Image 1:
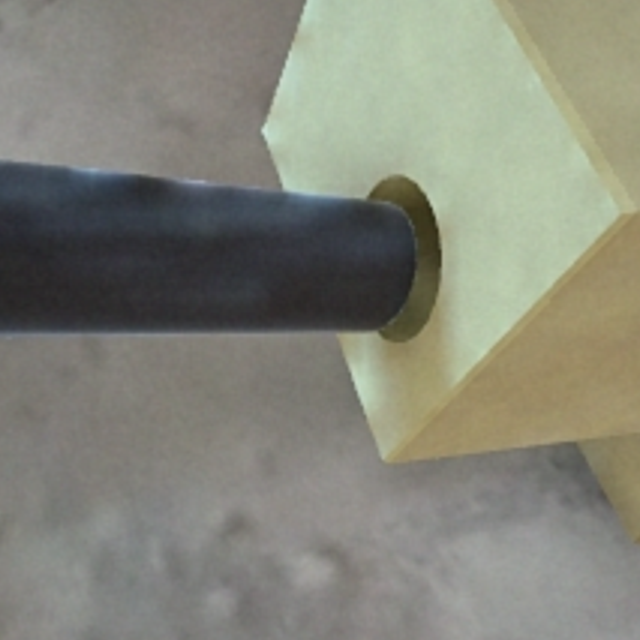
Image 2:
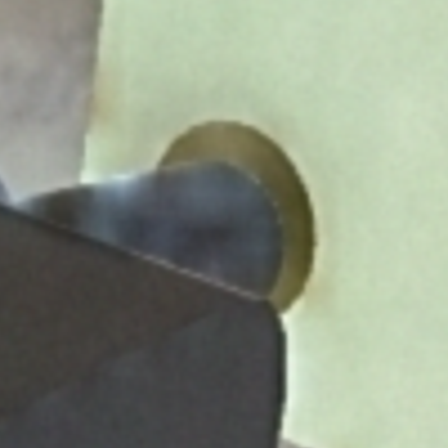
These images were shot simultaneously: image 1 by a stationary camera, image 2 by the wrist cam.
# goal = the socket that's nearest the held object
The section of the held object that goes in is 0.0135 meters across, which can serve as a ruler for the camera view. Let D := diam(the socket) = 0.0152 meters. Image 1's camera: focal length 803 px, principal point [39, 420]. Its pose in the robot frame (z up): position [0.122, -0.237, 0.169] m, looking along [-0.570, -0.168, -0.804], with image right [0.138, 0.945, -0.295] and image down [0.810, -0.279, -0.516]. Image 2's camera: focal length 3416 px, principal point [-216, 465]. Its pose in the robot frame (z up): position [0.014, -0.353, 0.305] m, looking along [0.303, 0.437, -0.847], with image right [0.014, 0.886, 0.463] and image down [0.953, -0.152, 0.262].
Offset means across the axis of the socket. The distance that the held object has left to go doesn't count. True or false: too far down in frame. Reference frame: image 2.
True
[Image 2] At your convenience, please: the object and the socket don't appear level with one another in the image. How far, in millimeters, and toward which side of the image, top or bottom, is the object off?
Toward the bottom, 0.7 mm
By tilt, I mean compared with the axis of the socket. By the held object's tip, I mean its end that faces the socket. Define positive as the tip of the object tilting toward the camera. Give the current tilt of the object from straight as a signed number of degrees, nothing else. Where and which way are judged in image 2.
-9.3
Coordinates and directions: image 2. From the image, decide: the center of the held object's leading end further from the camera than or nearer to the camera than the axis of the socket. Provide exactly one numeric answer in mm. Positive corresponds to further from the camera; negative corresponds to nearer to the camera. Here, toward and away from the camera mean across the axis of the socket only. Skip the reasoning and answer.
0.3
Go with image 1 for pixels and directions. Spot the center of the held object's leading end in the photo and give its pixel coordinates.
[381, 268]
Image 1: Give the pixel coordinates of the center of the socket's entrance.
[393, 260]
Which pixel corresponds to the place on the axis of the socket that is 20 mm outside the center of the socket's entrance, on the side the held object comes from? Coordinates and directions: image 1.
[181, 282]
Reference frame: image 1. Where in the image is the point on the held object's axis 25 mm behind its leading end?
[117, 255]
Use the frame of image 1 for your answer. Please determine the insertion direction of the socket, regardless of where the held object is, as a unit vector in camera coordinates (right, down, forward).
[0.99, -0.11, 0.08]
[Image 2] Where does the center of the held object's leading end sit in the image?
[217, 239]
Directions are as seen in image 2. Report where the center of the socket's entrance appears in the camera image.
[230, 225]
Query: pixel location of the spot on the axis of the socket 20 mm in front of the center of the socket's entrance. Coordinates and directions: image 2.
[46, 276]
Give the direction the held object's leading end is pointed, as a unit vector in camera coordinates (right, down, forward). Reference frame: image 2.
[0.59, -0.22, 0.78]
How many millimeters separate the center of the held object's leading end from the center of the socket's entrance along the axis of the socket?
1.5 mm
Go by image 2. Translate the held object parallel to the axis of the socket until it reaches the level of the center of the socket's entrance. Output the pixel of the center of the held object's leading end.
[230, 235]
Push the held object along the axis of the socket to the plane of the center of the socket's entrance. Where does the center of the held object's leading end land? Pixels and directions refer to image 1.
[396, 266]
